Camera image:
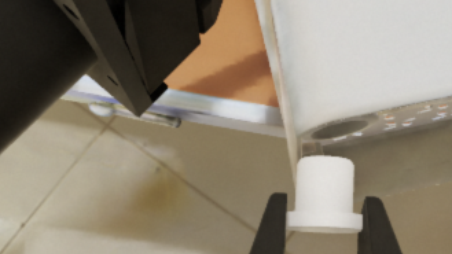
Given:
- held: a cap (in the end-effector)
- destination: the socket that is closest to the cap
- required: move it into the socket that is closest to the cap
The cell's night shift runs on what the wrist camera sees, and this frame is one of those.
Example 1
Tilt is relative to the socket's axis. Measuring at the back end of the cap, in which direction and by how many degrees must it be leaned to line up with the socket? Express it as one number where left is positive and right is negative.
-15°

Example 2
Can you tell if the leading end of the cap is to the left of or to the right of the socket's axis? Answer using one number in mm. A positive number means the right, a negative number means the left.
-4.7

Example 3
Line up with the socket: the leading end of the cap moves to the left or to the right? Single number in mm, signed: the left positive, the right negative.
-4.7
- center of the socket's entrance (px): [339, 129]
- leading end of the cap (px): [325, 160]
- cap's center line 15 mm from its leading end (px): [323, 226]
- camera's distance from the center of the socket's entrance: 13.3 cm
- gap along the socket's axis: 6.5 mm
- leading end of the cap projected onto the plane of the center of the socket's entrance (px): [319, 133]
